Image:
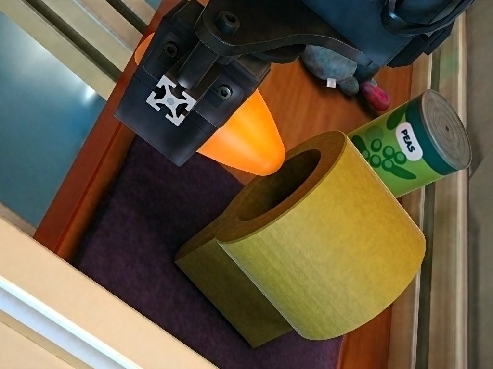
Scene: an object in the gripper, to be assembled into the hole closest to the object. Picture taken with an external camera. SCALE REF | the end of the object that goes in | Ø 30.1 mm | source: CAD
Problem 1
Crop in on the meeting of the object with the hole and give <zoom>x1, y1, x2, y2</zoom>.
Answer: <zoom>80, 0, 380, 300</zoom>
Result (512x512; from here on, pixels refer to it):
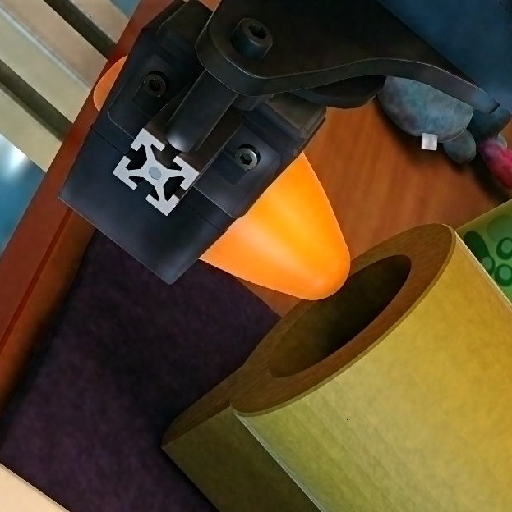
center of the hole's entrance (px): (337, 315)
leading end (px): (339, 287)
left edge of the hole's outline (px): (267, 372)
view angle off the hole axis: 74°
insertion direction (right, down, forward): [0.63, 0.74, 0.25]
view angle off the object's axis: 76°
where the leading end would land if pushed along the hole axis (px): (354, 305)
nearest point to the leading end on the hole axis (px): (322, 296)
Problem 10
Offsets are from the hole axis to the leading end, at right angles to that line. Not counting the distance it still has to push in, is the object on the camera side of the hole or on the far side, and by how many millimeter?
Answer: On the camera side, 2.5 mm.
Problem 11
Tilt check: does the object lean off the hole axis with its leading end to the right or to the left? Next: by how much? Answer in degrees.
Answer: right, 8°
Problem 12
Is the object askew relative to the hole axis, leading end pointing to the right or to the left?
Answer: right
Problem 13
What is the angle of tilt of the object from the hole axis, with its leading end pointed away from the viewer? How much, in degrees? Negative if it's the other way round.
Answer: -1
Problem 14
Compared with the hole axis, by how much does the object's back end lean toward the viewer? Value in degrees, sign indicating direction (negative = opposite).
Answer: -1
